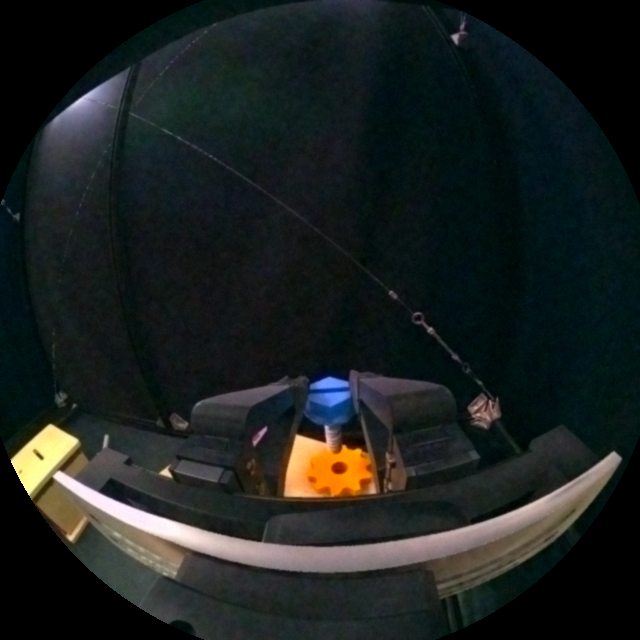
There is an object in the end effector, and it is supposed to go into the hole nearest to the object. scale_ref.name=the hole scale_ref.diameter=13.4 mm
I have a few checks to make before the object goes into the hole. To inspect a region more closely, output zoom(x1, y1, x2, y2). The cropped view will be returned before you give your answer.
zoom(280, 390, 390, 500)
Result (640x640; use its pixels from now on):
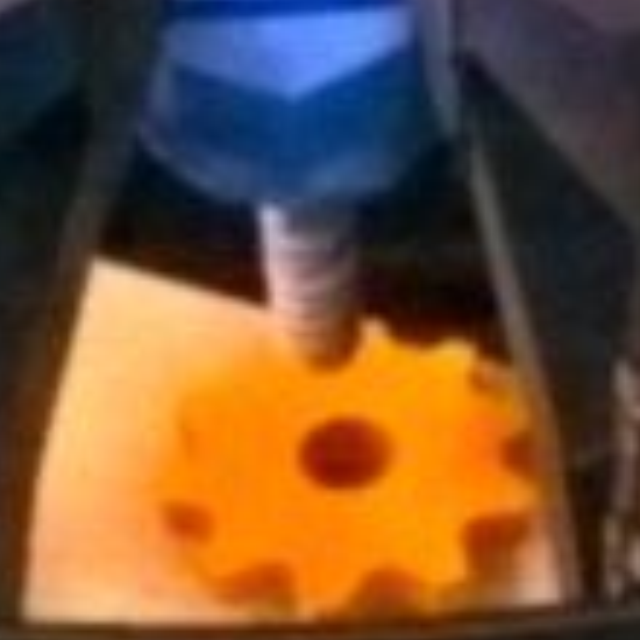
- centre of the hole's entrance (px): (346, 452)
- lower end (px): (320, 339)
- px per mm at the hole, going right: 7.2
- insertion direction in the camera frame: [0.11, 0.95, 0.28]
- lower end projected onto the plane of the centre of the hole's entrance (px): (333, 452)
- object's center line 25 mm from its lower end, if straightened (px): (305, 201)
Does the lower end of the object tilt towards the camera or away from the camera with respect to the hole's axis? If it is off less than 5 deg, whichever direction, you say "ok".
away
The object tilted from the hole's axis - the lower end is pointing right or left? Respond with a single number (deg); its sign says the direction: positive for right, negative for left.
-1
